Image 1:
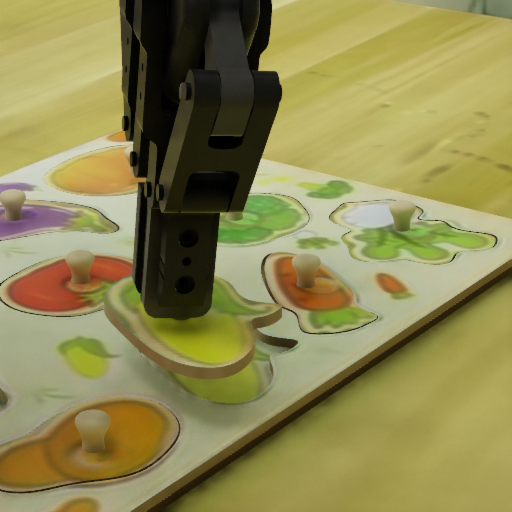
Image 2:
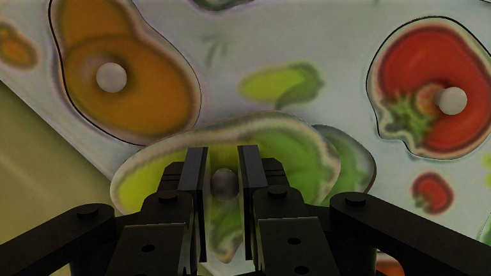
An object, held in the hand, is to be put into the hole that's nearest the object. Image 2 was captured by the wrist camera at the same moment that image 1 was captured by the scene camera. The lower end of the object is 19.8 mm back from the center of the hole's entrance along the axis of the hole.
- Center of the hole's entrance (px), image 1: (207,346)
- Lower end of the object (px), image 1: (188,323)
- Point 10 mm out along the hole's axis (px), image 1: (207,320)
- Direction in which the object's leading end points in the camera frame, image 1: [0.01, 0.92, 0.38]
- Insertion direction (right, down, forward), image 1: [-0.01, 0.92, 0.39]
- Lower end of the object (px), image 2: (229,180)
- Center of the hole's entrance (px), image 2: (280,187)
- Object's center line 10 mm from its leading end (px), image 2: (230,189)
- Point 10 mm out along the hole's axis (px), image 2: (283,196)
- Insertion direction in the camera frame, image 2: [-0.06, -0.24, 0.97]
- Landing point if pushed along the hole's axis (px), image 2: (228,164)
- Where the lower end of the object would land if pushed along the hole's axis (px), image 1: (188,376)

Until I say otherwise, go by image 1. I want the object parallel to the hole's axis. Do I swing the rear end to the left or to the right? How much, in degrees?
Right, 1.1 degrees

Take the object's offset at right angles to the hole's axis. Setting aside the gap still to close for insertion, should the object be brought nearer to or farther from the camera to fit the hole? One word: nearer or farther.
farther

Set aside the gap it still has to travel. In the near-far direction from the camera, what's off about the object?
It's too near the camera.

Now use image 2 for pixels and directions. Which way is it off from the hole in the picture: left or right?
Left

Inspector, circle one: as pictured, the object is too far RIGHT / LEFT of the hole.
Left
